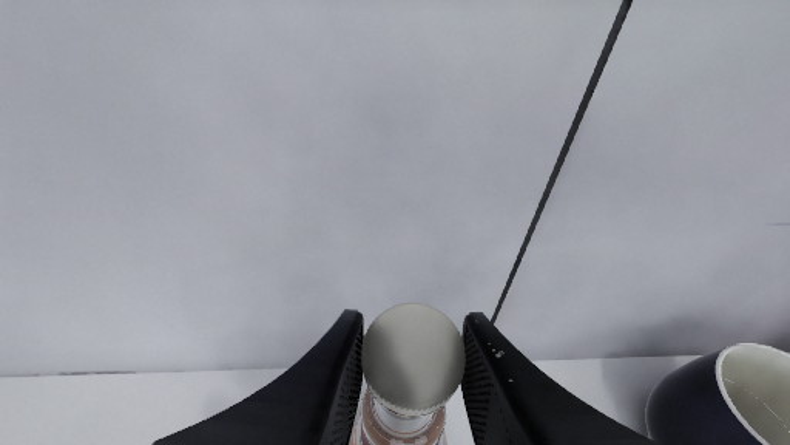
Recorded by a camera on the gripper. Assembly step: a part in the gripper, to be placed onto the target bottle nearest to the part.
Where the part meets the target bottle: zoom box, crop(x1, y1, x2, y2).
crop(300, 265, 480, 445)
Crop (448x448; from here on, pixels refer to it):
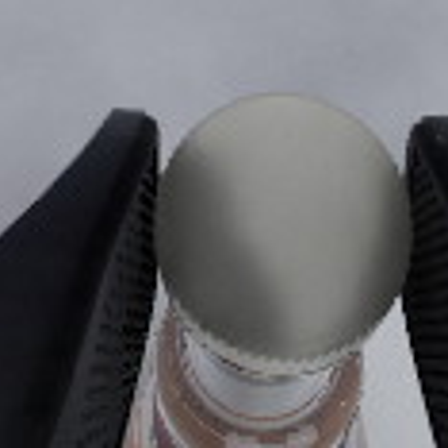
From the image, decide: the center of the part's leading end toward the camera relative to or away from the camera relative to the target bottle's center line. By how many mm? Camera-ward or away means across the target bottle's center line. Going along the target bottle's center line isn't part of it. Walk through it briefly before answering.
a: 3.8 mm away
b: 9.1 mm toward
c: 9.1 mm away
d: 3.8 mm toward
Leading end at x=278, y=244, target bottle at x=266, y=298
Gap along the axis ≈ 27.6 mm
Pushed straight on, it lands at x=265, y=324
Its miss has a component of 25.2 px toward the camera
Scale that way ≈ 6.62 px/mm
Offset = 25.2 / 6.62 = 3.8 mm
Answer: d
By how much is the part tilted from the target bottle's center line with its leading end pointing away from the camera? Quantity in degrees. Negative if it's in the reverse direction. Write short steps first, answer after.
Leading end at x=278, y=244
10 mm back along its center line: x=281, y=225
If it were straight, that would be at x=283, y=208
The difference has a component of 16.2 px toward the camera
At about 7.68 px/mm, that's 16.2 / 7.68 = 2.1 mm
Its back end leans asin(2.1 / 10) = 12° that way, so its leading end points away from the camera
Answer: +12
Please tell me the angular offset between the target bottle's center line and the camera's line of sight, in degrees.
22°
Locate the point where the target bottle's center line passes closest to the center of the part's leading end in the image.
x=279, y=216
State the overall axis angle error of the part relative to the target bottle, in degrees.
12°
